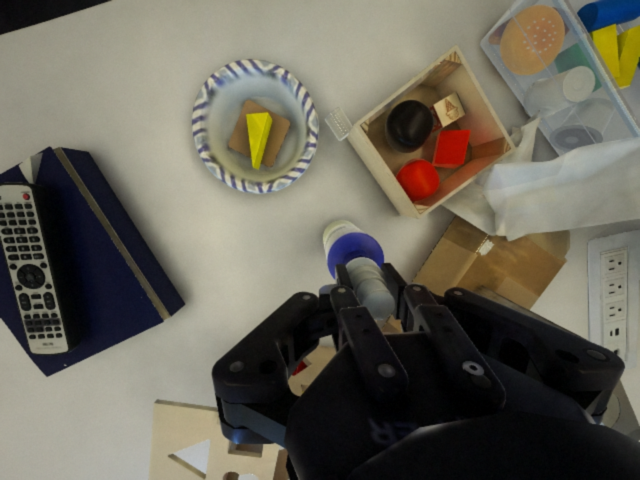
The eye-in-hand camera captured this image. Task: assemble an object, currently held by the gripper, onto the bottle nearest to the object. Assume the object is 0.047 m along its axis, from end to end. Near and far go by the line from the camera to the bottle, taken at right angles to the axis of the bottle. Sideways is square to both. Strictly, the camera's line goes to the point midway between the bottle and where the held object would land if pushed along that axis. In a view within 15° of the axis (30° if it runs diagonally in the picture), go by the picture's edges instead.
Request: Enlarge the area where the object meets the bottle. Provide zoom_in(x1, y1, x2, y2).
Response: zoom_in(300, 240, 400, 340)
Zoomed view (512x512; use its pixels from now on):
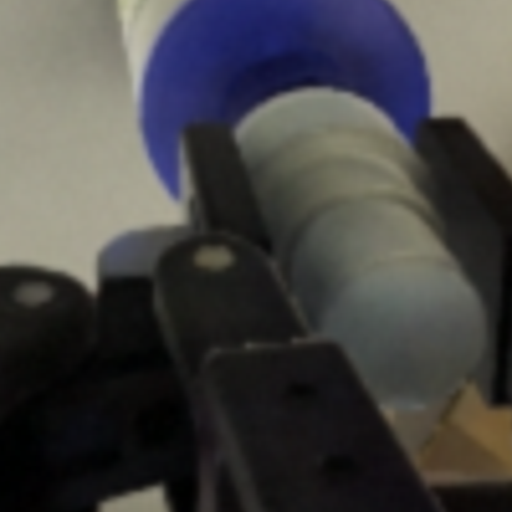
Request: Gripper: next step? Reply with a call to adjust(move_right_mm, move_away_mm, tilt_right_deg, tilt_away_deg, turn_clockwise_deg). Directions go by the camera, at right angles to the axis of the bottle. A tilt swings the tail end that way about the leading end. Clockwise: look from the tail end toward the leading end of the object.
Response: adjust(2.3, 1.5, 0, 0, 0)
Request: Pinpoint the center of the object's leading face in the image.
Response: (312,182)
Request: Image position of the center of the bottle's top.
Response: (304,137)
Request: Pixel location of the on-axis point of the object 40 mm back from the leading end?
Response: (382,301)
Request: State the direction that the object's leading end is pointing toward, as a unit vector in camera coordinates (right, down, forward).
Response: [-0.02, -0.18, 0.98]
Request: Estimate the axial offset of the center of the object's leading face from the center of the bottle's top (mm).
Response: 21.9 mm
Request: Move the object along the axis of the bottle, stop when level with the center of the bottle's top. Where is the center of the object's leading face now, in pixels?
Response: (287,137)
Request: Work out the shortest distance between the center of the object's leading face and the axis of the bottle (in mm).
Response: 2.8 mm
